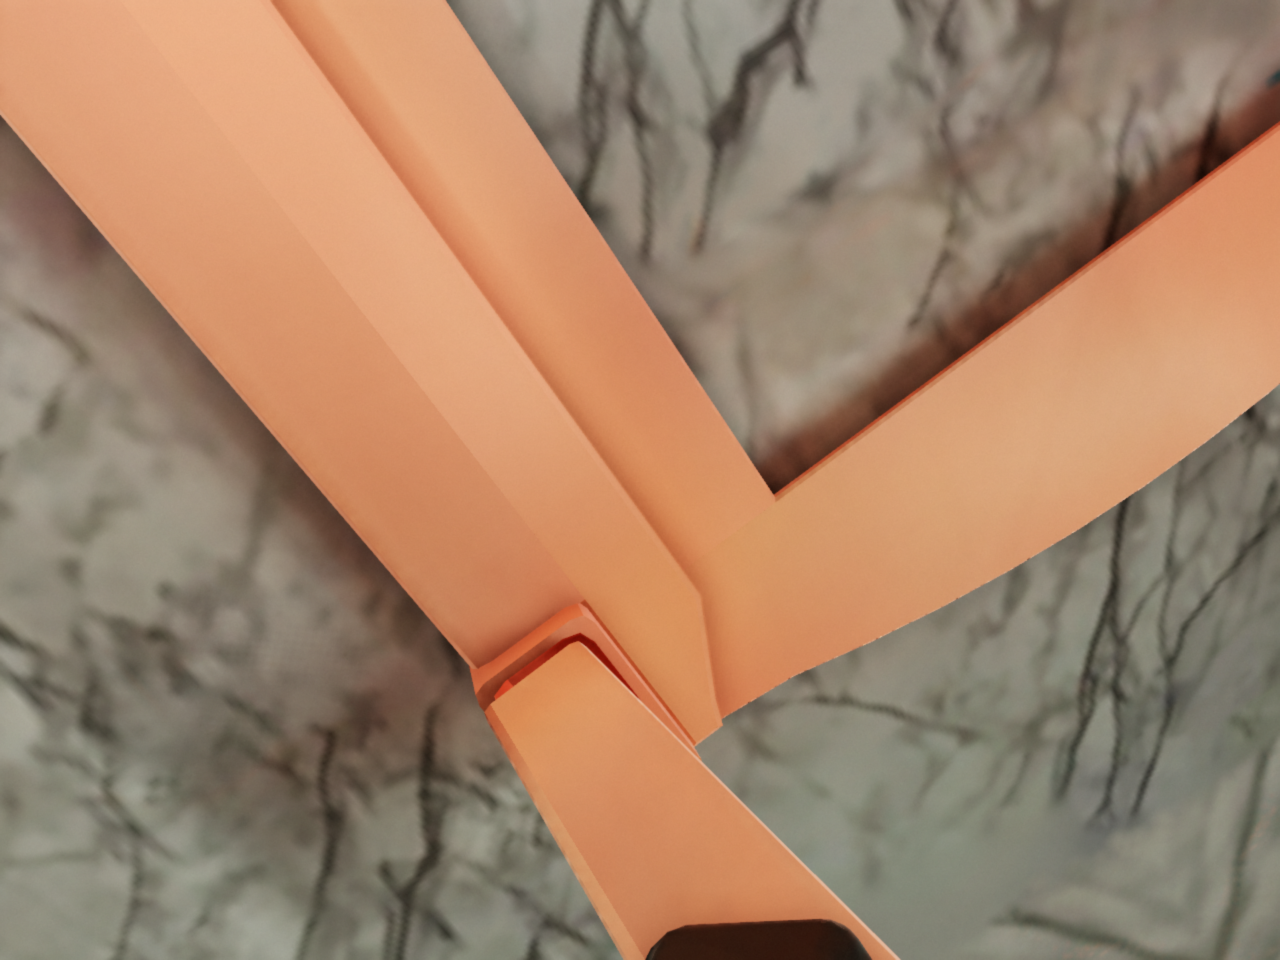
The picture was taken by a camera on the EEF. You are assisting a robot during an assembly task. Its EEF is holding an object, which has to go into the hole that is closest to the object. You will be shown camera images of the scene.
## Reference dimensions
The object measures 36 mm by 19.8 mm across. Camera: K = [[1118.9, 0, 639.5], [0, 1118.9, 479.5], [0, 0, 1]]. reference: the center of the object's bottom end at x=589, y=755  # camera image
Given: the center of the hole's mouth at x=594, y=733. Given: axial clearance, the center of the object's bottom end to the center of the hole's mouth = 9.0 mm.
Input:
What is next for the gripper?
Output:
Tilt the object's tail end 7.3 degrees left and 5.2 degrees to the far side, pivoting on its leading end. Twist it 2.9 degrees counterclockwise, as seen from its tail end. Shift the object 2.1 mm right and 1.9 mm to the far side. Then slide it straight in.
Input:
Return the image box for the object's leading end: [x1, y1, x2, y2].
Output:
[480, 636, 690, 869]
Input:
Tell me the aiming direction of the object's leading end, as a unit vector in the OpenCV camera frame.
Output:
[-0.32, -0.14, 0.94]
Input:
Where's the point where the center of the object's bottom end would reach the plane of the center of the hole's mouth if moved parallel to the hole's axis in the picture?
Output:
x=579, y=729
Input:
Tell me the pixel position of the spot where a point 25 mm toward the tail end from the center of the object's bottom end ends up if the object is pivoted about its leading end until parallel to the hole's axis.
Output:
x=622, y=840
